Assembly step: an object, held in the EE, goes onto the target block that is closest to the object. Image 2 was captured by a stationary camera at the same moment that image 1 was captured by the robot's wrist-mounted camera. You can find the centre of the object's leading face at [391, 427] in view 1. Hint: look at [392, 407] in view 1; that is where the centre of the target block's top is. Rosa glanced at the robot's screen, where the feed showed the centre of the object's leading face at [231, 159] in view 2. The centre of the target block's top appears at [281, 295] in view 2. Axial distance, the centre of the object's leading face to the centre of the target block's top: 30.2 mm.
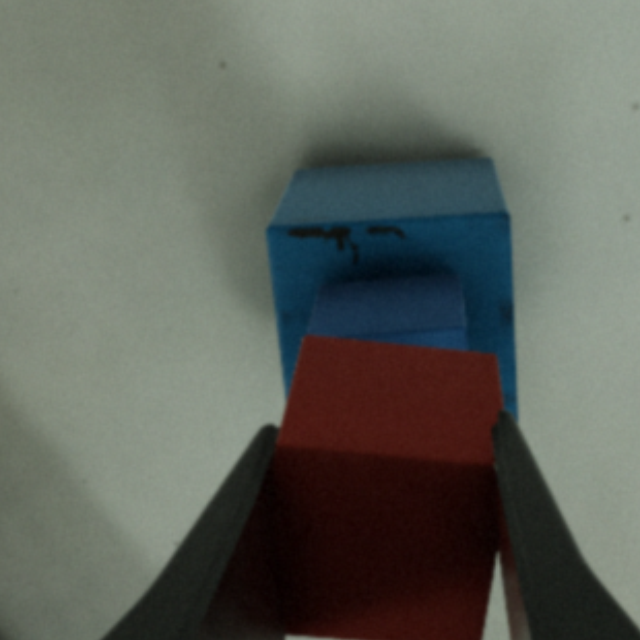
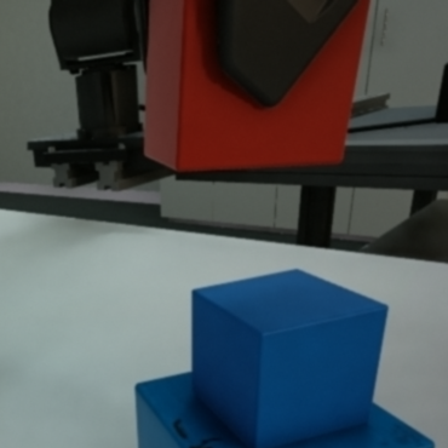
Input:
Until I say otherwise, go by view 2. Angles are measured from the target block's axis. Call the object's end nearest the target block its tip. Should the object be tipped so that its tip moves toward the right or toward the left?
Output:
Its tip should move toward the right.

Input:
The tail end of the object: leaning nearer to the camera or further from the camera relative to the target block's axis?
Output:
further

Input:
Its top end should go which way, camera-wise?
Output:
Toward the camera.

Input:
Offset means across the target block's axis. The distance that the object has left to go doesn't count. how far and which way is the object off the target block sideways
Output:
11 mm left

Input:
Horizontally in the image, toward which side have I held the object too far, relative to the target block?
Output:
The left.

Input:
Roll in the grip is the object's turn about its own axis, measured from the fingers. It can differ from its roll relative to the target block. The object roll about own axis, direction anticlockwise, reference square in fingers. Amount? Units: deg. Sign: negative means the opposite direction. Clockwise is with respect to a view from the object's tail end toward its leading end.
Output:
-10

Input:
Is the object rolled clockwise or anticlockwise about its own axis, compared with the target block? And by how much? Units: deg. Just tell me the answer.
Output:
11° clockwise

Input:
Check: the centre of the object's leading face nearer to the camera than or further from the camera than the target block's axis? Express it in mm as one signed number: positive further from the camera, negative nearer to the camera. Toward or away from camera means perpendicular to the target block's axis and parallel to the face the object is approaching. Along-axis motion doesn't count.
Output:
-5

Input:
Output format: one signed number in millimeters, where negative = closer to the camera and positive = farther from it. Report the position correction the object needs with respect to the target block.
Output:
5
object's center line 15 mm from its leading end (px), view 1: [387, 487]
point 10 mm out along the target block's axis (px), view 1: [390, 433]
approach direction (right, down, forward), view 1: [-0.01, -0.31, 0.95]
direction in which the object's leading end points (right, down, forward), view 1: [-0.01, -0.38, 0.93]
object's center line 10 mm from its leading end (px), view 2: [236, 103]
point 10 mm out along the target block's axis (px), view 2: [285, 251]
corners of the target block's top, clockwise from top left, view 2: [189, 288], [297, 266], [392, 304], [260, 334]
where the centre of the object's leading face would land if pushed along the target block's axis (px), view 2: [227, 303]
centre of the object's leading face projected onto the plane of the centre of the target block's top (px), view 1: [396, 345]
